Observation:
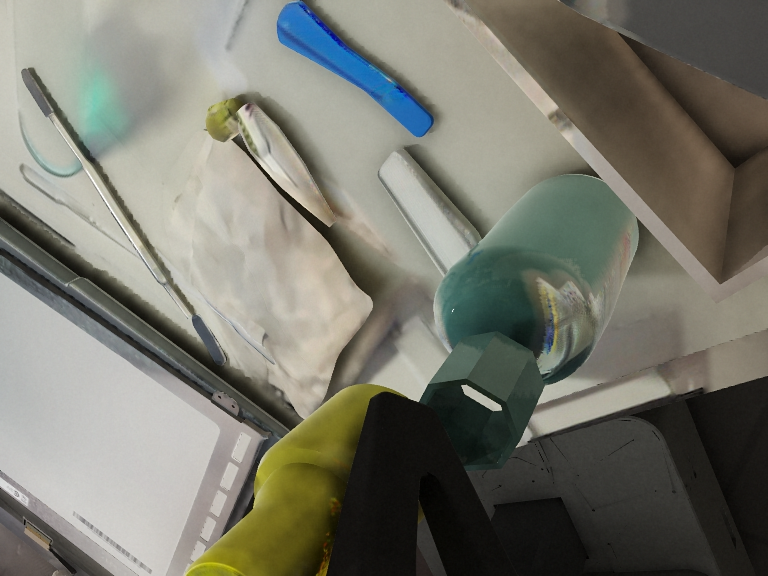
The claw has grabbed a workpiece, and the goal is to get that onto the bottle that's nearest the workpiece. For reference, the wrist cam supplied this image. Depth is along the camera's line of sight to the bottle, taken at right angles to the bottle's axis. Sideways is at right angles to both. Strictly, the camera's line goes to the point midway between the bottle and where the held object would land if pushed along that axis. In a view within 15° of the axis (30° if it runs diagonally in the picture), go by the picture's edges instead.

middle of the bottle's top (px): (465, 426)
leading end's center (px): (385, 446)
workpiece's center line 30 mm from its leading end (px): (300, 533)
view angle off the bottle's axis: 40°
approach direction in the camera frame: [0.42, -0.39, 0.82]
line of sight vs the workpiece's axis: 42°
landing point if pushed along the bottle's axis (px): (410, 412)
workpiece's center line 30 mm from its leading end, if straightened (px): (310, 550)

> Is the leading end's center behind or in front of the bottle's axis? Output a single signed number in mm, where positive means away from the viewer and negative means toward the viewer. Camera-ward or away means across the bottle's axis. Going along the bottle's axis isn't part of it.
+5

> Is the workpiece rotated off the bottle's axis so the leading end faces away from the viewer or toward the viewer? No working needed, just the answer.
away

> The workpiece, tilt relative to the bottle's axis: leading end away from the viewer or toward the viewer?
away

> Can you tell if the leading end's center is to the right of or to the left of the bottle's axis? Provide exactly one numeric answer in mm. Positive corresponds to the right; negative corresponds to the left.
-11

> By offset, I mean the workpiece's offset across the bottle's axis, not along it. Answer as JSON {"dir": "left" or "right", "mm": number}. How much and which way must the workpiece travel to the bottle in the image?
{"dir": "right", "mm": 11}
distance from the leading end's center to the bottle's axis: 13 mm
